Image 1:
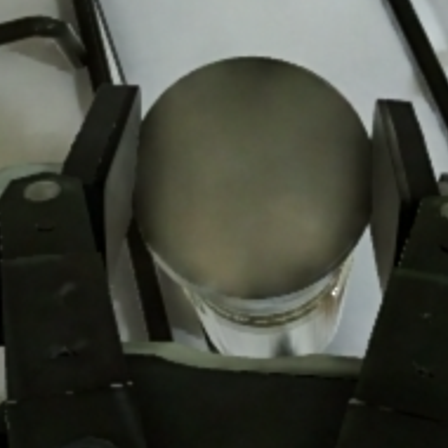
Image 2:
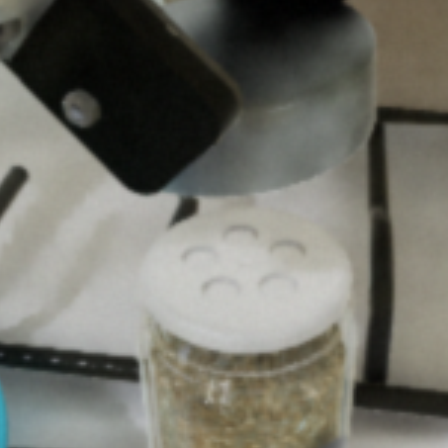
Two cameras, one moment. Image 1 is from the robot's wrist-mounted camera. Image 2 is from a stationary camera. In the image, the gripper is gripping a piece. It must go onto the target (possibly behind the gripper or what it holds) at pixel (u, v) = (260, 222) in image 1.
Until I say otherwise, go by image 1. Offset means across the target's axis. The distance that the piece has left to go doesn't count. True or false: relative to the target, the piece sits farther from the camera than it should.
False

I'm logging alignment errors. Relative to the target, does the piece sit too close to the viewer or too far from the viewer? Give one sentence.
It sits too close to the viewer.

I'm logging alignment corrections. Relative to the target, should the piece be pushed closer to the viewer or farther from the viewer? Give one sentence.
It should be pushed farther from the viewer.

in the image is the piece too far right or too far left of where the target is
too far left

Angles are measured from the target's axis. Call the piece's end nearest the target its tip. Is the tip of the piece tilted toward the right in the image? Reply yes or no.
no

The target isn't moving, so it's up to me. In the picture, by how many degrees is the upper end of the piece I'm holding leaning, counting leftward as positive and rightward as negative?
-4°

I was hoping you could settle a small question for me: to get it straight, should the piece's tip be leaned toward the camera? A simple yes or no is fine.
Yes

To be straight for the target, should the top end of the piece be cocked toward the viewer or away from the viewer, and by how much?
Away from the viewer, 4°
